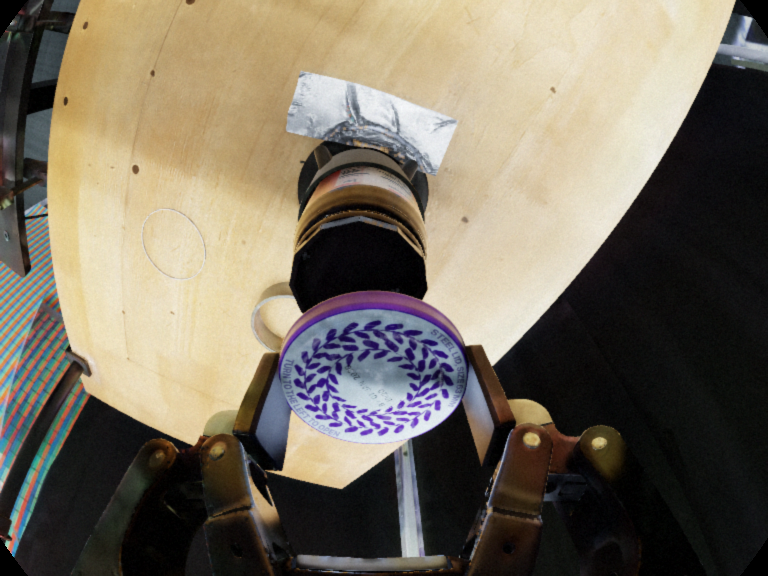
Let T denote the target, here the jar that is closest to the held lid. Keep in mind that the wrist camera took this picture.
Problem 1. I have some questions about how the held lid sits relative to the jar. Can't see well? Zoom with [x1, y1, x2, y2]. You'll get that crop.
[130, 130, 520, 520]
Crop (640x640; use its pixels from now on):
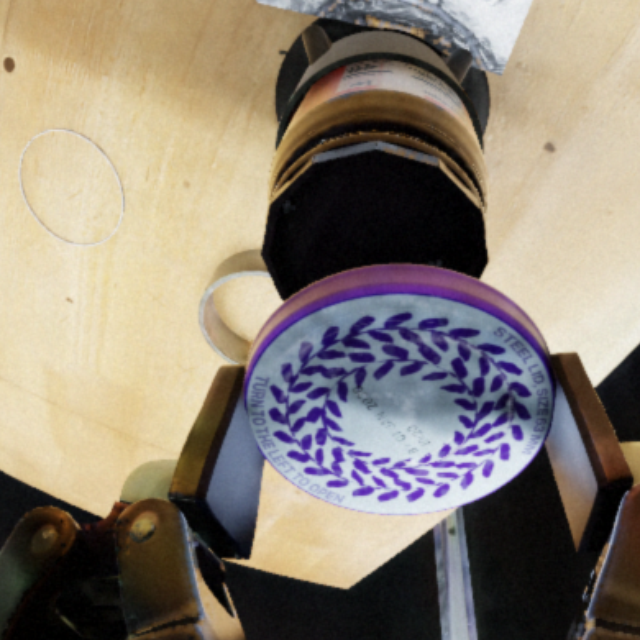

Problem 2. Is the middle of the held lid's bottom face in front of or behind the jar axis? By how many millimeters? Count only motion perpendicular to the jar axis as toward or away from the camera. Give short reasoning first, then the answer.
Leading end at (399, 400), jar at (374, 257)
Gap along the axis ≈ 39.6 mm
Pushed straight on, it lands at (398, 288)
Its miss has a component of 30.1 px away from the viewer
Scale that way ≈ 3.05 px/mm
Offset = 30.1 / 3.05 = 9.9 mm
Answer: behind, 9.9 mm

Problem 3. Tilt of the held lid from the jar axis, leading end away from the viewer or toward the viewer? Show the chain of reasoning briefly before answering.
Leading end at (399, 400)
10 mm back along its center line: (400, 433)
If it were straight, that would be at (400, 437)
The difference has a component of 3.7 px toward the viewer
At about 2.92 px/mm, that's 3.7 / 2.92 = 1.3 mm
Its rear end leans asin(1.3 / 10) = 7° that way, so its leading end points away from the viewer
Answer: away

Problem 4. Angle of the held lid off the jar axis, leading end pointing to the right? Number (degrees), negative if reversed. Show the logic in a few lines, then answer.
Leading end at (399, 400)
10 mm back along its center line: (400, 433)
If it were straight, that would be at (400, 437)
The difference has a component of 0.2 px to the left
At about 5.01 px/mm, that's 0.2 / 5.01 = 0.0 mm
Its rear end leans asin(0.0 / 10) = 0° that way
Answer: 0
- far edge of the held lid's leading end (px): (395, 493)
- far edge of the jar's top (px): (373, 341)
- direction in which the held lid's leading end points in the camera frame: [-0.03, -0.45, 0.89]
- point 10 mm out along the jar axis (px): (372, 280)
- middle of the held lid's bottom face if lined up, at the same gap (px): (367, 367)
